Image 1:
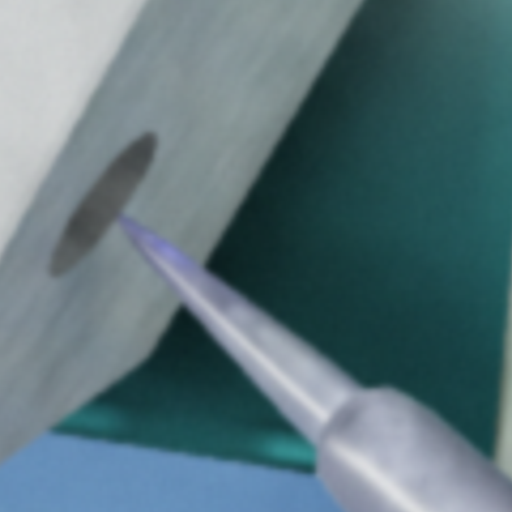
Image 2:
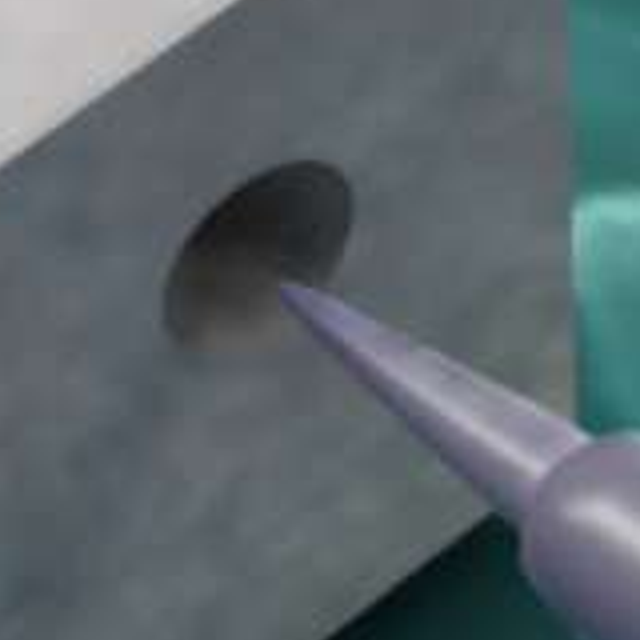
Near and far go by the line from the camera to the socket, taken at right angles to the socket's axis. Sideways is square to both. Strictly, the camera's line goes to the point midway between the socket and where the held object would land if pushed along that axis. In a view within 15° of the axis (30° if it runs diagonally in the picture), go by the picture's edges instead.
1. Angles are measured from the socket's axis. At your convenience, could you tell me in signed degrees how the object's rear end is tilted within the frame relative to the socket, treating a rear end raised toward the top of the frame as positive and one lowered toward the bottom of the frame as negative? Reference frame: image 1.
-5°
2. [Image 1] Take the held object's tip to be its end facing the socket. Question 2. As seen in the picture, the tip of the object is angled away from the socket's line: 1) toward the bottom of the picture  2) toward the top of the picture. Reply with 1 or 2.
2
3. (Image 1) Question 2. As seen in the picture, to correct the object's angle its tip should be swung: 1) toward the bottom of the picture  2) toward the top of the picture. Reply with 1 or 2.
1
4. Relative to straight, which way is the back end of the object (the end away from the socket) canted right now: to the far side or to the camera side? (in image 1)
Camera side
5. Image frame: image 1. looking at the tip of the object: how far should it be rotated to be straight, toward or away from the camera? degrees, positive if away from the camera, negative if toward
-14°
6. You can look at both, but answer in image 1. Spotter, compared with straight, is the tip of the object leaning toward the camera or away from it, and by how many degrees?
Away from the camera, 14°
